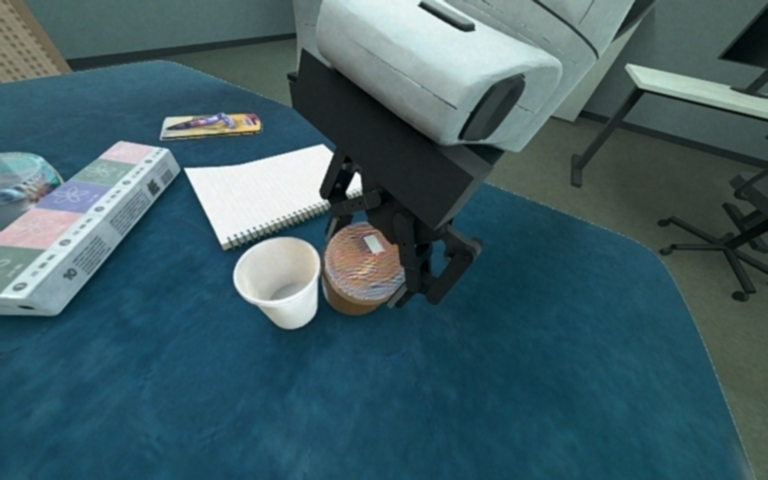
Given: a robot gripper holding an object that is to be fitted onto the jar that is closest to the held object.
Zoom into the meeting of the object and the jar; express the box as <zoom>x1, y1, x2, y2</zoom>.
<zoom>270, 220, 450, 400</zoom>
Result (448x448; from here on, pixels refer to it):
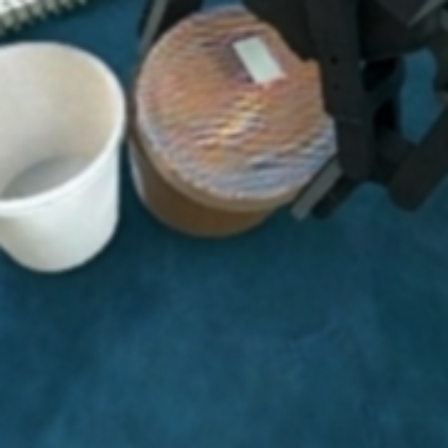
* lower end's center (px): [242, 109]
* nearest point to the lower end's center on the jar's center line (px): [217, 76]
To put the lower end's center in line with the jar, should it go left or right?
left
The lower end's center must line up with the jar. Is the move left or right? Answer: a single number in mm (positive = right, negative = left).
-11.3
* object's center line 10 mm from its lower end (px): [245, 98]
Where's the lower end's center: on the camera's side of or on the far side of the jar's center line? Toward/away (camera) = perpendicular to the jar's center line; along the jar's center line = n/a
camera's side
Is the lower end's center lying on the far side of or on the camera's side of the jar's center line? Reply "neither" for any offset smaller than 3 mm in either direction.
camera's side
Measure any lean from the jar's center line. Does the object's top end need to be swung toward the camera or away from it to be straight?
The top end needs to be swung away from the camera.
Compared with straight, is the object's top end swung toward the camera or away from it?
The top end is swung toward the camera.
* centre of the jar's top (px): [217, 91]
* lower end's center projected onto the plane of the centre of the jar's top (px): [241, 123]
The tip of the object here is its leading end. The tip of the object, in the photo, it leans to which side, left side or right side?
left
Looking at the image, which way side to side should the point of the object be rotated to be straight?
Right
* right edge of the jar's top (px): [304, 97]
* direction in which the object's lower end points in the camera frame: [-0.16, 0.49, 0.86]
